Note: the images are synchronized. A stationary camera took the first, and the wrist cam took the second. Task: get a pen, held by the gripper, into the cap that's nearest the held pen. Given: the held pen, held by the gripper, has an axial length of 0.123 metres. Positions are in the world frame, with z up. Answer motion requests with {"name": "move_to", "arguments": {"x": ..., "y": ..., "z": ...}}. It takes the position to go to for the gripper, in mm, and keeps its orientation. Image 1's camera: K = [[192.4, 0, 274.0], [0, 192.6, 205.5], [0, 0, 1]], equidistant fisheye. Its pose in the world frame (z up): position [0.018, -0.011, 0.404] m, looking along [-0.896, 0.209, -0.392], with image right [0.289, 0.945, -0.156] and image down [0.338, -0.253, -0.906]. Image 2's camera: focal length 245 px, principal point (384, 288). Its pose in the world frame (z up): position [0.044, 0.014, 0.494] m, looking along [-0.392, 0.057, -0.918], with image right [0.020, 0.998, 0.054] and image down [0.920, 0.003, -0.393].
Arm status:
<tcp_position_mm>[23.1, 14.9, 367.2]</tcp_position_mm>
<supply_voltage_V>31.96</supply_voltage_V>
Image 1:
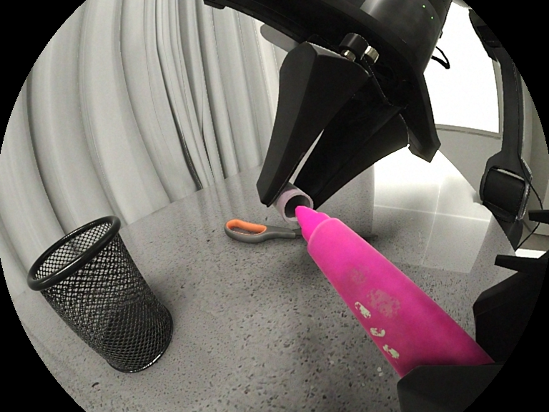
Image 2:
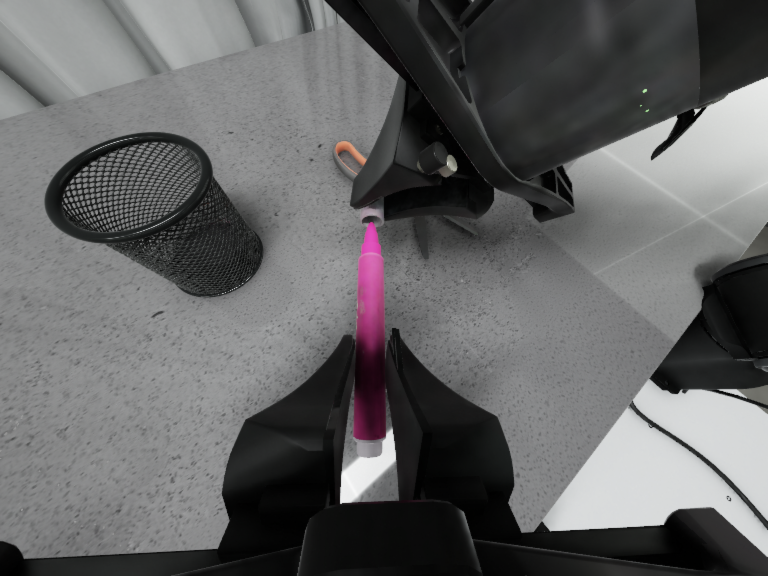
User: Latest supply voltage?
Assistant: 31.96 V

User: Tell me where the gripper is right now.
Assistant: [23.1, 14.9, 367.2]
